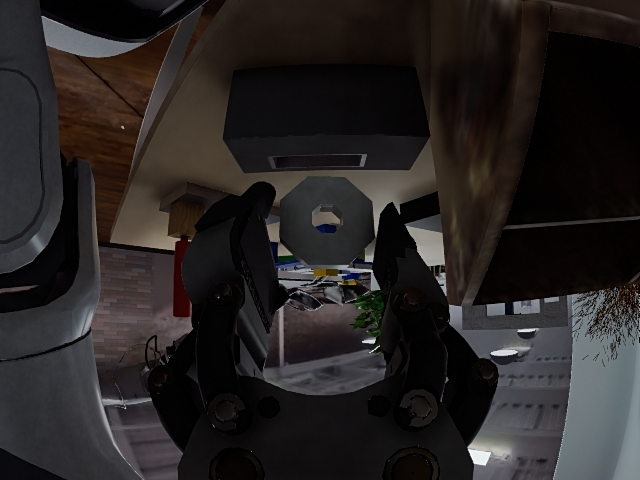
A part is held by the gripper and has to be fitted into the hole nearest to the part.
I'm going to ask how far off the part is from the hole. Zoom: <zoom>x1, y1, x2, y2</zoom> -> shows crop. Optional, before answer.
<zoom>170, 80, 420, 330</zoom>
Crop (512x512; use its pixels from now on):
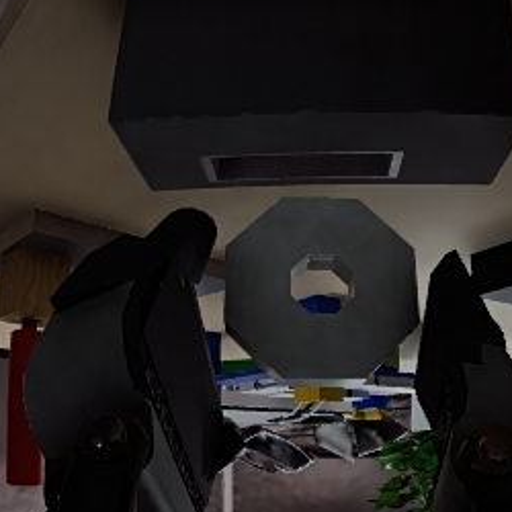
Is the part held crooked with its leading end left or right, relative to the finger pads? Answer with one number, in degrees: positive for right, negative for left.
0
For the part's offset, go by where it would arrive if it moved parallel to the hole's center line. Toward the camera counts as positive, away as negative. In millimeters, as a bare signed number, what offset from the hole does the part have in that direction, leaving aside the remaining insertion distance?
10.3
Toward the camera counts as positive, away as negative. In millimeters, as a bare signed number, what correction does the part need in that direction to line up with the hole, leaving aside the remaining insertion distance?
-10.3
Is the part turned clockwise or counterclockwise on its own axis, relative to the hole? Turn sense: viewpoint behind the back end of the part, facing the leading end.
clockwise
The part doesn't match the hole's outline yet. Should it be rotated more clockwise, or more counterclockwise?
It should be rotated more counterclockwise.
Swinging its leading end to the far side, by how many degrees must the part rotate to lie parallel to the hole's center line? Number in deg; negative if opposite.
-5
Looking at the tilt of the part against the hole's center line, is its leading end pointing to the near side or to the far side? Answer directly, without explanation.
far side
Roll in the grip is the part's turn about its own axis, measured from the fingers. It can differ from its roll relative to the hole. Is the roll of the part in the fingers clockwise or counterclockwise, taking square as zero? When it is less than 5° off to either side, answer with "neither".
clockwise
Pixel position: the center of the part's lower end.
(318, 206)
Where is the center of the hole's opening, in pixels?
(301, 166)
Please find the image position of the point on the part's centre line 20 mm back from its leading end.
(320, 290)
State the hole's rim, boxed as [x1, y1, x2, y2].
[209, 153, 393, 180]
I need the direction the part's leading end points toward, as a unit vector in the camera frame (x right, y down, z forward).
[-0.01, -0.96, 0.28]
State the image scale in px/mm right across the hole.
4.0
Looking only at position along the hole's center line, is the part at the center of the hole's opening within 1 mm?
no
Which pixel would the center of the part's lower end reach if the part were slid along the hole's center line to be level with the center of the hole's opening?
(317, 146)
